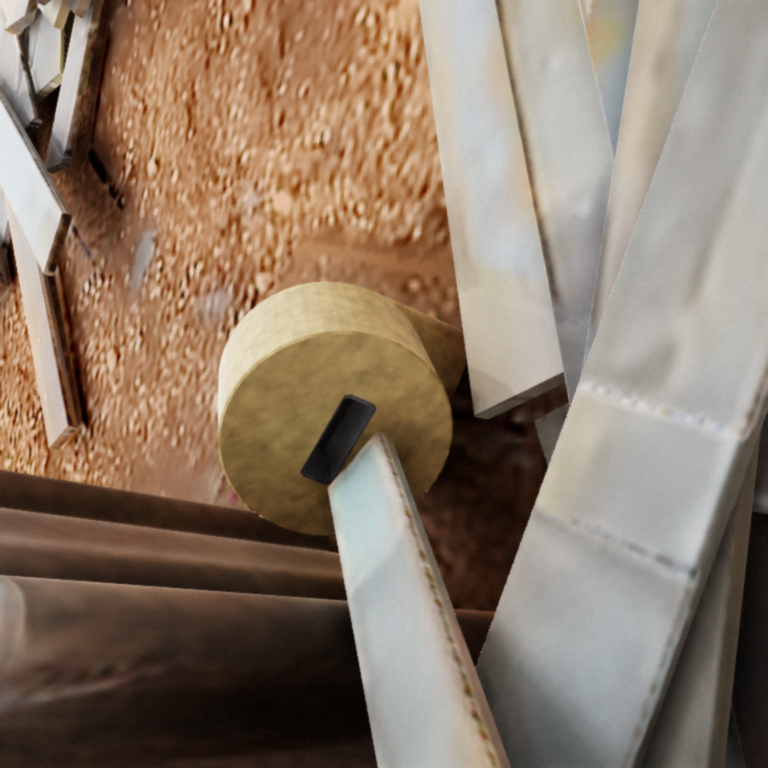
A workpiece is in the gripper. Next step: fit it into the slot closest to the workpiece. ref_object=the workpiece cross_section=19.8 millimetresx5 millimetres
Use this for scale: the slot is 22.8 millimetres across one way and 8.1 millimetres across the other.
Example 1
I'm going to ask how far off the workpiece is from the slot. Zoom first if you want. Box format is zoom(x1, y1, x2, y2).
zoom(230, 290, 610, 670)
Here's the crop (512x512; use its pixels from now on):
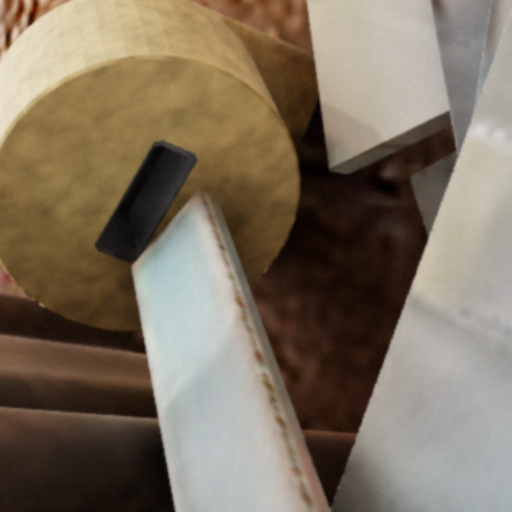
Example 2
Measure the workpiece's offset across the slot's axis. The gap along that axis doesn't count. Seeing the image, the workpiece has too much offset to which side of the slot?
The right
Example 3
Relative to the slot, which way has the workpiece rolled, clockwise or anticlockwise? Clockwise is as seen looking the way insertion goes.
clockwise
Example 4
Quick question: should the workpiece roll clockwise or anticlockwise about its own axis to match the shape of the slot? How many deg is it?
anticlockwise, 12°
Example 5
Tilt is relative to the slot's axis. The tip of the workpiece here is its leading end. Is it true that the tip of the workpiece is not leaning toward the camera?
Yes
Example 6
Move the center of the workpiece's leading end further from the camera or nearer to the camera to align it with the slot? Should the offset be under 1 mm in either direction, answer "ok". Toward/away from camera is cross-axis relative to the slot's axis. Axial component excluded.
nearer
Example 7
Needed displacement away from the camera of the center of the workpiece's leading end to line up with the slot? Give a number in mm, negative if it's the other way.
-5.6
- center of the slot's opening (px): (145, 203)
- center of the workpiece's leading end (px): (174, 236)
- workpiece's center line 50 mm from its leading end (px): (218, 400)
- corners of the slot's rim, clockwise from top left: (155, 143), (195, 160), (135, 260), (96, 245)
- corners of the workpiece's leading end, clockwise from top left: (200, 188), (221, 203), (150, 283), (128, 269)
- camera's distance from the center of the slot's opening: 20.9 cm
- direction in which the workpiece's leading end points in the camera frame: [-0.15, -0.37, 0.92]
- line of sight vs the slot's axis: 31°
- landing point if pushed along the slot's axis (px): (171, 224)
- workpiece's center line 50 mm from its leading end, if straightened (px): (223, 425)
